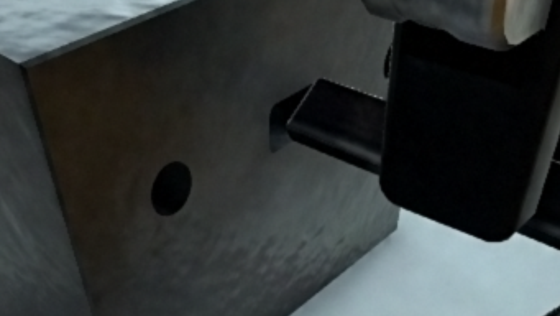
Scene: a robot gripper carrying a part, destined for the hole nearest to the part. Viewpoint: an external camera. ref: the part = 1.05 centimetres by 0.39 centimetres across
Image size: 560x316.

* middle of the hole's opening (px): [298, 115]
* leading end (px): [303, 107]
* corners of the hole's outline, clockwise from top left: [269, 107], [326, 75], [323, 122], [269, 155]
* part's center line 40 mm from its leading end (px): [526, 193]
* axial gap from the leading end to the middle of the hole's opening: 0.19 cm
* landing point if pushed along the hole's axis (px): [294, 103]
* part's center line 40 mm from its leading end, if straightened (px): [522, 205]
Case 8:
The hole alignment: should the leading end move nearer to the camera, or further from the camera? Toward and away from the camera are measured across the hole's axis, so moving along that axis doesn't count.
further
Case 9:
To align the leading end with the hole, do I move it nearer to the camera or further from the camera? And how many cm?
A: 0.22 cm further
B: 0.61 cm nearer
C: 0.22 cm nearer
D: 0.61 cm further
A
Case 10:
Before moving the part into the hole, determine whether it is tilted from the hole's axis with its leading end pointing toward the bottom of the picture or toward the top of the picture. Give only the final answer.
down
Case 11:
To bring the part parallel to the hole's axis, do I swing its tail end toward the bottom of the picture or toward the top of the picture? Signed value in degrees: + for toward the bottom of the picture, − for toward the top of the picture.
2
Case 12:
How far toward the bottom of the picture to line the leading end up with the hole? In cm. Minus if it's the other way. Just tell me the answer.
0.14
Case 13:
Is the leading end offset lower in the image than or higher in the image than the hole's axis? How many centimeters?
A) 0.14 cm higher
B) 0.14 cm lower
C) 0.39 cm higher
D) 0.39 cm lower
A
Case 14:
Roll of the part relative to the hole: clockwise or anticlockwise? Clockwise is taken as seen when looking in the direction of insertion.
anticlockwise
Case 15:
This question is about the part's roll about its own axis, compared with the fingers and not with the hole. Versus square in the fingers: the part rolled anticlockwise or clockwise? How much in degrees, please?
anticlockwise, 28°
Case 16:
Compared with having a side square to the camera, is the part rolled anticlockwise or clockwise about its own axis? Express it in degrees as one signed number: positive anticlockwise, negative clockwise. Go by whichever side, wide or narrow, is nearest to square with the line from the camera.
-30
